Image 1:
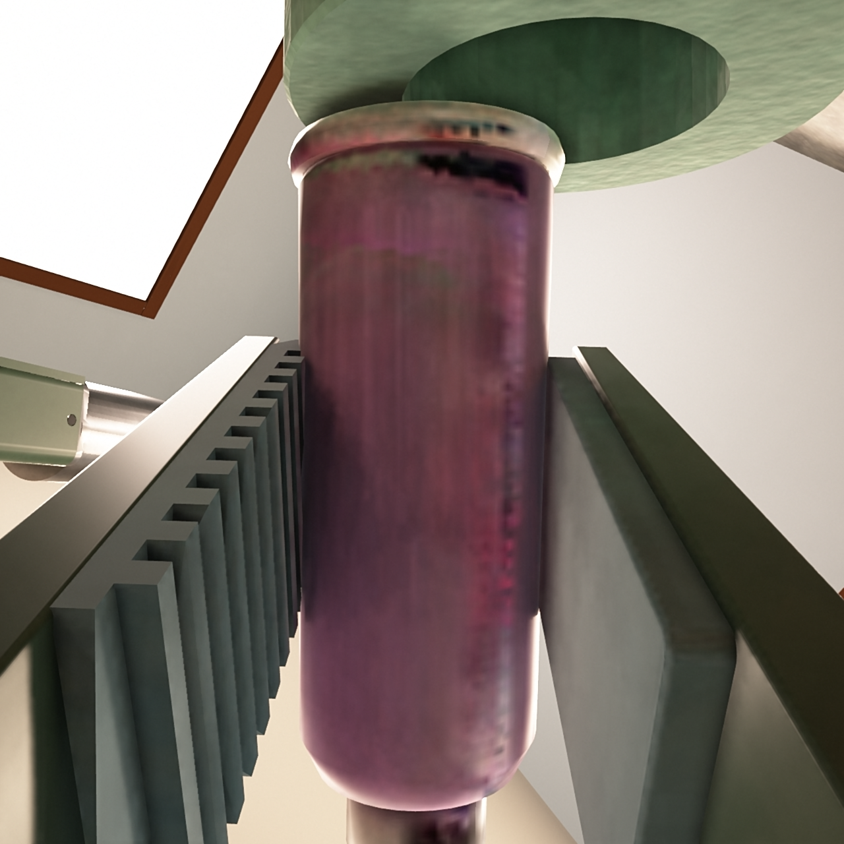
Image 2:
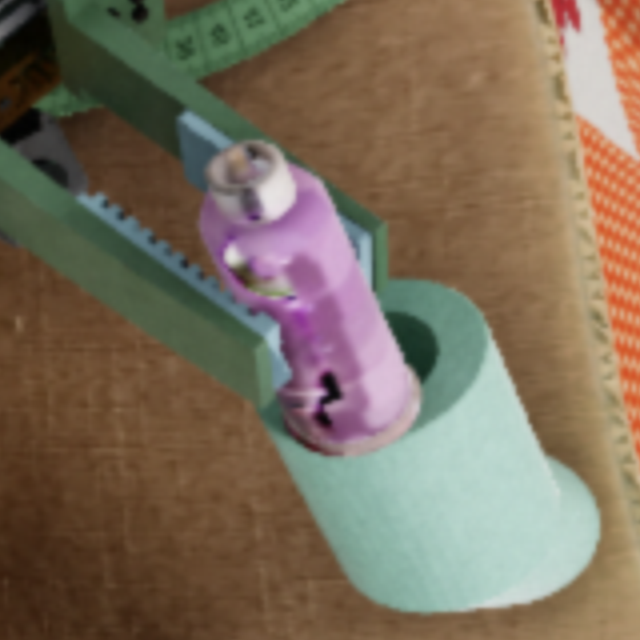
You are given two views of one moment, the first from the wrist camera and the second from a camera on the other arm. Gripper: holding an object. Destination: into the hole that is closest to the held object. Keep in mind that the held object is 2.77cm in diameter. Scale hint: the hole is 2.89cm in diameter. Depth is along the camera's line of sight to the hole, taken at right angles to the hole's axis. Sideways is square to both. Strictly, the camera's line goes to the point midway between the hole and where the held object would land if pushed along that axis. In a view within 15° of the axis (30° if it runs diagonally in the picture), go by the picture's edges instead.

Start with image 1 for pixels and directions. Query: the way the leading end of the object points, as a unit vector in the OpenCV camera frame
[0.00, -1.00, -0.03]

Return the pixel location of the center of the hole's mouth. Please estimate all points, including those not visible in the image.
x=559, y=107

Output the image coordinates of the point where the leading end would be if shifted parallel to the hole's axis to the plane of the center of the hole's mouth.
x=426, y=140

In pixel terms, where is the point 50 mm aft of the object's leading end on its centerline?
x=427, y=646

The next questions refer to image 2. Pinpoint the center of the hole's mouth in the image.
x=368, y=360

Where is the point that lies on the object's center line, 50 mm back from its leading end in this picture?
x=281, y=237

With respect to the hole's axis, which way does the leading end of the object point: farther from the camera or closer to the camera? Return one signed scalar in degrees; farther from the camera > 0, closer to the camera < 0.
2

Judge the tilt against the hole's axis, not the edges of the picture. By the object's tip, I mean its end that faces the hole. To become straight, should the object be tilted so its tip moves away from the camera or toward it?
It should be tilted so its tip moves toward the camera.

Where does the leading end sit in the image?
x=353, y=407

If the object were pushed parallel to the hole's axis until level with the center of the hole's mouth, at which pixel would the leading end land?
x=355, y=411

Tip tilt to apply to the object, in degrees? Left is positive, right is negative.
-2°

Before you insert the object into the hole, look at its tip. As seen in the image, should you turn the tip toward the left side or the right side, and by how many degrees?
The right side, 2 degrees

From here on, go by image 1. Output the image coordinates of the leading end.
x=426, y=153

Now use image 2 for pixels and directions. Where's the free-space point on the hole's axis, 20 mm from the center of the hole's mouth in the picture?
x=337, y=295

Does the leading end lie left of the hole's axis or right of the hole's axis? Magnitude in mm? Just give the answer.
left, 7 mm

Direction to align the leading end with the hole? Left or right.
right

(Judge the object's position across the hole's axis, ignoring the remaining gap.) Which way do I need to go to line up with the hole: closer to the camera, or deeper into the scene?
Deeper into the scene.

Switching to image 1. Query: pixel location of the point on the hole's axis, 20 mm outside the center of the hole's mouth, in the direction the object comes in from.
x=559, y=327

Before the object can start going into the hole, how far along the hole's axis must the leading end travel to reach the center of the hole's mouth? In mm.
1 mm

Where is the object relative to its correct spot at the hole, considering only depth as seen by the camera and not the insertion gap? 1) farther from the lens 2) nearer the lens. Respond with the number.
1
